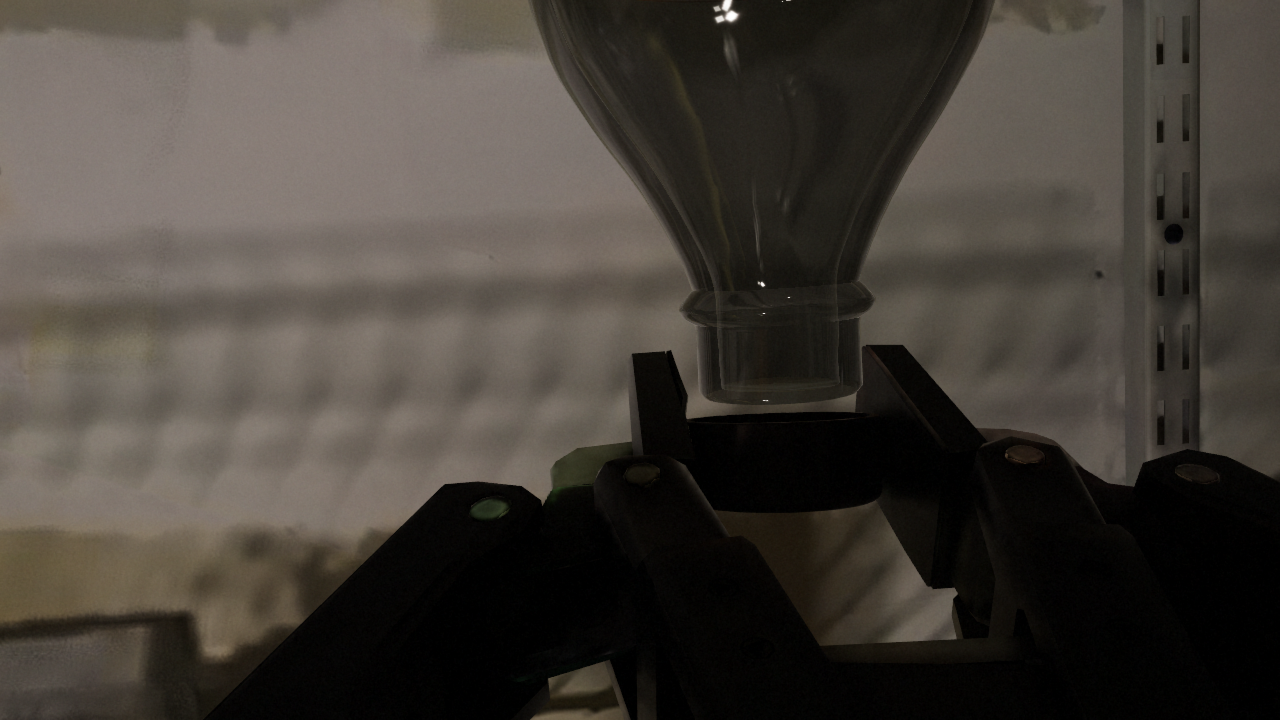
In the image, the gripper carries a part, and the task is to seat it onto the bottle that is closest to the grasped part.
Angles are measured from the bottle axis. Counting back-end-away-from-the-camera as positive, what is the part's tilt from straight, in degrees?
-5.9 degrees
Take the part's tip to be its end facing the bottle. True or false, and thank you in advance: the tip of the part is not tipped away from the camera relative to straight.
False
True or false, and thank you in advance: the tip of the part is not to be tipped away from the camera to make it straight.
True
